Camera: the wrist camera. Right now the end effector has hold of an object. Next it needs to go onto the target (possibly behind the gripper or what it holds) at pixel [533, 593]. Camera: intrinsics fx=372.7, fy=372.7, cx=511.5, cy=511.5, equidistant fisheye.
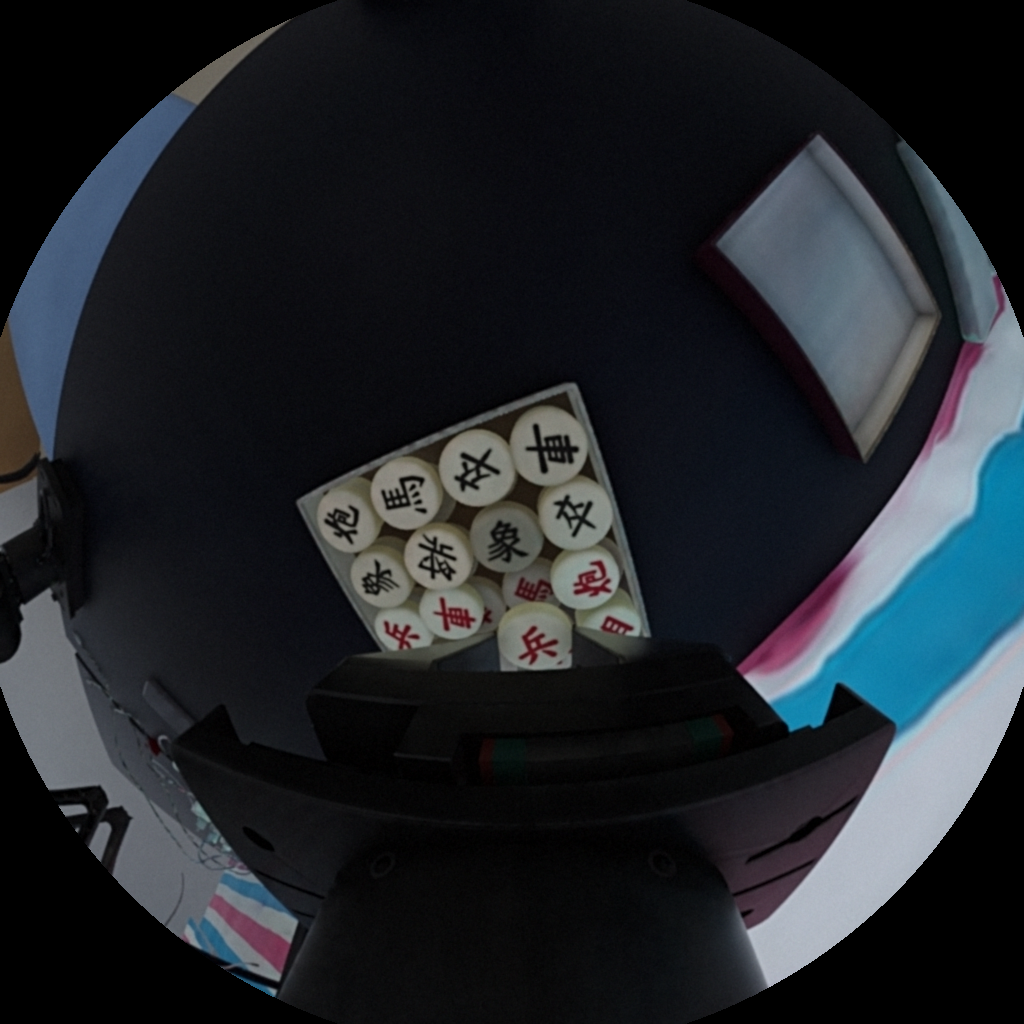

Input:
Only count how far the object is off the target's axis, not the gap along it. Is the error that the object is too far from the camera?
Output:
Yes
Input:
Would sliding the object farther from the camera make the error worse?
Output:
Yes
